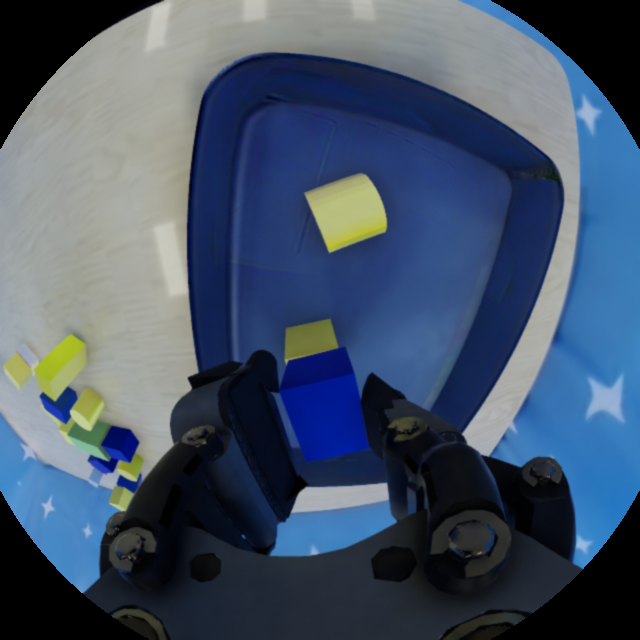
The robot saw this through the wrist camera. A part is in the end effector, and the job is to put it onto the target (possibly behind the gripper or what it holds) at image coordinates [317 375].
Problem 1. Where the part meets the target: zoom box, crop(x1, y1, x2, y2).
crop(220, 310, 390, 480)
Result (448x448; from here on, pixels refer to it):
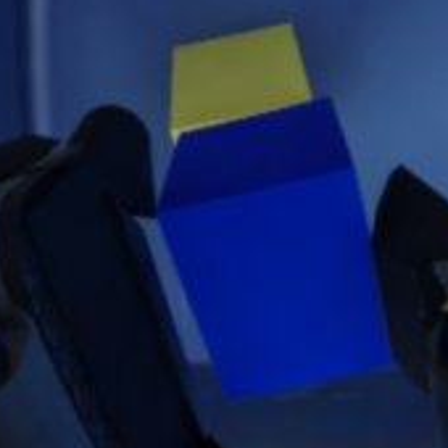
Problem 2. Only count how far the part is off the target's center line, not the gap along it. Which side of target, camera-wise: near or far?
Near.
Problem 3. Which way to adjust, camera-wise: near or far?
Far.
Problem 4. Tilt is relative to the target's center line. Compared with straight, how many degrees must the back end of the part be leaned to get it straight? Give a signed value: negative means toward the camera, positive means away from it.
+16°
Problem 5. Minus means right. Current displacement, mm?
-3.4 mm
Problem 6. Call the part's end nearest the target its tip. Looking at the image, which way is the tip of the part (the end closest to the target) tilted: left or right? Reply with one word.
right
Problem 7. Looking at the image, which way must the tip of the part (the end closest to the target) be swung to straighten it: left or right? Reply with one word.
left
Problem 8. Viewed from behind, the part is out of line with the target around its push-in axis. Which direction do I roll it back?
Clockwise
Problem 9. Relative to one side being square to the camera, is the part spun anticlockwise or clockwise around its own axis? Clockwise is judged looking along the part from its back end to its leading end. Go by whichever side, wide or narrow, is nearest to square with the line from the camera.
Anticlockwise
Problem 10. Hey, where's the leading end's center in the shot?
(278, 202)
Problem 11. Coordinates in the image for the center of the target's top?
(256, 172)
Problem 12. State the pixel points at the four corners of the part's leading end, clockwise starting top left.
(179, 132), (330, 95), (369, 263), (233, 294)
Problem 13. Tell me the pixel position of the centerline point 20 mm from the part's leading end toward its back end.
(282, 260)
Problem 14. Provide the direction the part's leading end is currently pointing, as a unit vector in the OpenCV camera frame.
[-0.01, -0.20, 0.98]
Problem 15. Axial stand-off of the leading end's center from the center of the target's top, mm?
12.3 mm
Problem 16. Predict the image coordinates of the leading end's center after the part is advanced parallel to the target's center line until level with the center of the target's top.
(272, 160)
